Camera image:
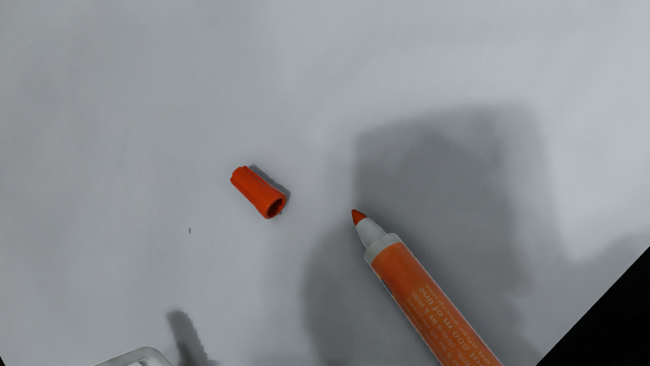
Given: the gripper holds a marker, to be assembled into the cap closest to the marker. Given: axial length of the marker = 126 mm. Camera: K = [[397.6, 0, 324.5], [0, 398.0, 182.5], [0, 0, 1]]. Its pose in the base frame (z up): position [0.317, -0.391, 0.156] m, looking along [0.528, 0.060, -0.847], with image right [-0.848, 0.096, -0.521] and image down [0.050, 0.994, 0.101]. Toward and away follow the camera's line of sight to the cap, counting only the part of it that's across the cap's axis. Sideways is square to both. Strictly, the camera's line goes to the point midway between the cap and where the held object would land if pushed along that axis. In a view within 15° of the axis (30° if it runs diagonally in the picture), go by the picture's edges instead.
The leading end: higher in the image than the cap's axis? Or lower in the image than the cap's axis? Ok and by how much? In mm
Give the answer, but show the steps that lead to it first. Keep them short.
Leading end at [352, 209], cap at [276, 207]
Gap along the axis ≈ 31.1 mm
Pushed straight in, it lands at [302, 169]
Its miss has a component of 45.8 px toward the top of the picture
Scale that way ≈ 2.12 px/mm
Offset = 45.8 / 2.12 = 21.6 mm
=> Higher, 21.6 mm

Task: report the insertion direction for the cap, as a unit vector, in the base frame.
[0.78, -0.62, 0.00]

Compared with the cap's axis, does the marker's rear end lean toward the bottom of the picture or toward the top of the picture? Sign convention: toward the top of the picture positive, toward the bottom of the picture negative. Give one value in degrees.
-13

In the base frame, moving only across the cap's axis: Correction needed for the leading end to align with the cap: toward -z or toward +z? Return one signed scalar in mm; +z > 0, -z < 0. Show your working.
Move toward the bottom of the picture ≈ 21.6 mm, along [0.55, 0.69, 0.47]
Move away from the viewer ≈ 4.9 mm, along [0.29, 0.37, -0.88]
z: 21.6 × 0.47 + 4.9 × -0.88 = 5.8 mm
=> +5.8

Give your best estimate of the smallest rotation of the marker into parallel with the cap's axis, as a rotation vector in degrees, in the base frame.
[-11, -14, 5]

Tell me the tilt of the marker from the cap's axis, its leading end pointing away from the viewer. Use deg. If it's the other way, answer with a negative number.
+13
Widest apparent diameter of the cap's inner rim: 24 px
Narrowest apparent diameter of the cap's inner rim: 10 px
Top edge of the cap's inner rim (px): [283, 198]
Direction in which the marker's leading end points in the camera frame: [-0.49, -0.65, 0.58]
